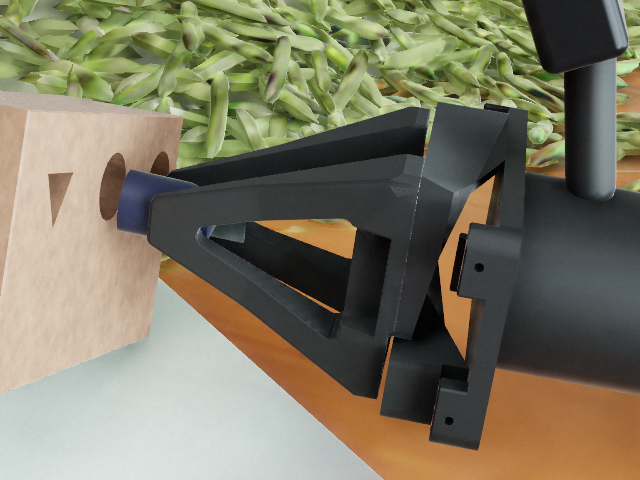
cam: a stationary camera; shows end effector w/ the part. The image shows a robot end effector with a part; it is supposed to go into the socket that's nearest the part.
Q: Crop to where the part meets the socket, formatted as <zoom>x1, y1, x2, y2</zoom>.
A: <zoom>10, 70, 280, 340</zoom>
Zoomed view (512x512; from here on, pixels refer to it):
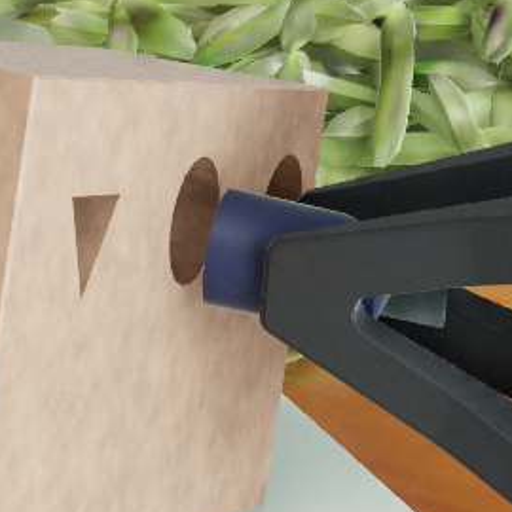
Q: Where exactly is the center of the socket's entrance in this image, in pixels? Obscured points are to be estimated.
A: x=194, y=221
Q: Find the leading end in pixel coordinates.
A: x=219, y=246
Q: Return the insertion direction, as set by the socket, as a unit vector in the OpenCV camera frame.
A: [-0.96, -0.18, 0.20]
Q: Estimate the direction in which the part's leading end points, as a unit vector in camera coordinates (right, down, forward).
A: [-0.98, -0.21, 0.06]
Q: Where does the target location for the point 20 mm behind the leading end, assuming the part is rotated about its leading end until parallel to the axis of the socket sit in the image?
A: x=342, y=269
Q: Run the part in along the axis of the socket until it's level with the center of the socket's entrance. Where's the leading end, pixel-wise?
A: x=190, y=240
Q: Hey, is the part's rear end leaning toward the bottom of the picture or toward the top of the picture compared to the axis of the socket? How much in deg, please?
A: 1° down
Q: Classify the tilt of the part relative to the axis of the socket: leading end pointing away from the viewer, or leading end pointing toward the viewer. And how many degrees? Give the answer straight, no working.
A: 8° toward
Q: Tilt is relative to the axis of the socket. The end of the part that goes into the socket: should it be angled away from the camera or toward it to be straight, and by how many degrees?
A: Away from the camera, 8°
